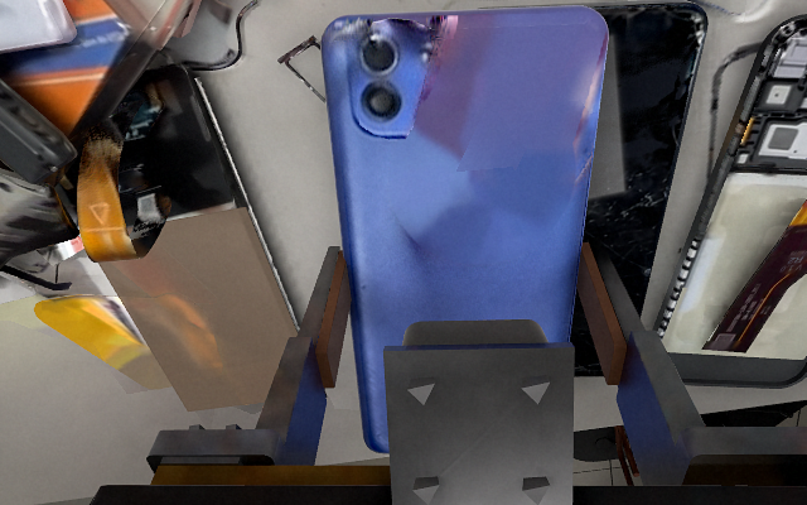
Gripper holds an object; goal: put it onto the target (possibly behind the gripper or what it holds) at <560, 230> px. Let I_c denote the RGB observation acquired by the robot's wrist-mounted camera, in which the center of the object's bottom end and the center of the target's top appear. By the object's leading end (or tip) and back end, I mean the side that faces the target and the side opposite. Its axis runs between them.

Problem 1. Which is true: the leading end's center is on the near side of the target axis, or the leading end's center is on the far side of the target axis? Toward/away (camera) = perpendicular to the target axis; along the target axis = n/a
Near side
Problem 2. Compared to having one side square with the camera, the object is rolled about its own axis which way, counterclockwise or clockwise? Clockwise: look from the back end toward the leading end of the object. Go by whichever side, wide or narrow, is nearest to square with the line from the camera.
Clockwise
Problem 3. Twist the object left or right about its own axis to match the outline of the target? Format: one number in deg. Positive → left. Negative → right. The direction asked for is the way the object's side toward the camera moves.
+0.2
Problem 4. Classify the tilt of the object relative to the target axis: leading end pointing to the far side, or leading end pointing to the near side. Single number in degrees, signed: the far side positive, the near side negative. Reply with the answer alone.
+3.7
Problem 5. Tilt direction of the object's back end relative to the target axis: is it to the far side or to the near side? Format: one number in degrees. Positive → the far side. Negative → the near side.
-3.7
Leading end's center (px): [459, 269]
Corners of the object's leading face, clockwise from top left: [320, 14], [607, 3], [552, 440], [365, 440]
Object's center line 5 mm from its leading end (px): [460, 277]
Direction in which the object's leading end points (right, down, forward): [0.04, -0.50, 0.87]
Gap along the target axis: 32 mm
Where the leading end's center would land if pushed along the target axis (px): [455, 221]
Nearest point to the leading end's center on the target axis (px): [579, 279]
